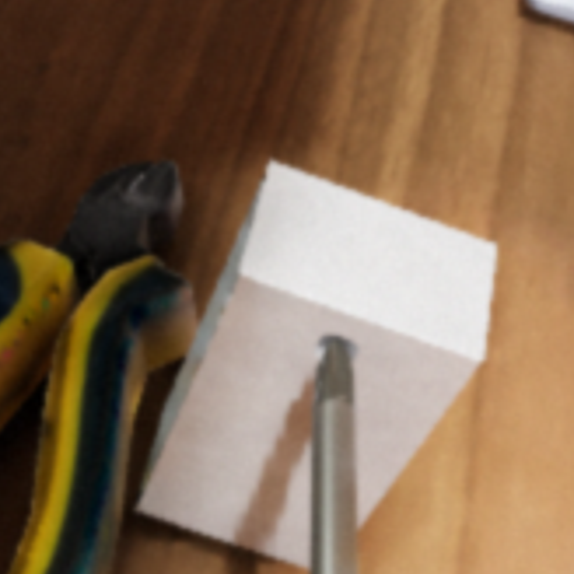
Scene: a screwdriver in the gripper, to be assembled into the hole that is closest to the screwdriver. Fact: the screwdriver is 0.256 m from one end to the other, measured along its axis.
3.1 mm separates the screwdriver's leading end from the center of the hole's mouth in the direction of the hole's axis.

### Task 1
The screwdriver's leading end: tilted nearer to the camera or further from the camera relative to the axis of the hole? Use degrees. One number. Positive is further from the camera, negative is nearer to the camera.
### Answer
+8

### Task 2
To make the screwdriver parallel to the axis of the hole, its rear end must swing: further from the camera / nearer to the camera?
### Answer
further

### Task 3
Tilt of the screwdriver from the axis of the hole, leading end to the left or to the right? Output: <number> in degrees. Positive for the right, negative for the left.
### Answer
-8

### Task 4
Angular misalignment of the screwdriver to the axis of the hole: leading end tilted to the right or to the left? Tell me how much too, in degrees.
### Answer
left, 8°

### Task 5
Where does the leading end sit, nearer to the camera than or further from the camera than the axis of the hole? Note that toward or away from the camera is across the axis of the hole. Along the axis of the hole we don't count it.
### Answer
nearer

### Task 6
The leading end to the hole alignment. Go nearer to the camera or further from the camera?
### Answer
further

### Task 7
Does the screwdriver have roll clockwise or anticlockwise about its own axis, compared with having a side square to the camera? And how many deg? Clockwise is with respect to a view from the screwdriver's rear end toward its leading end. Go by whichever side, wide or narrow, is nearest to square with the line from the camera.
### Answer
Hard to tell from this view: probably between 43° clockwise and 8° clockwise. I'd look again from closer, or from another side.
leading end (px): x=334, y=341
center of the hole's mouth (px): x=336, y=350
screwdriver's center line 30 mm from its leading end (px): x=333, y=497
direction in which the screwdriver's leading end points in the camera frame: [0.04, -0.71, 0.71]
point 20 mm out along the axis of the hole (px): x=314, y=456
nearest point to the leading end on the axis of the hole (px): x=333, y=365
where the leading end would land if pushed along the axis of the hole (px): x=337, y=326
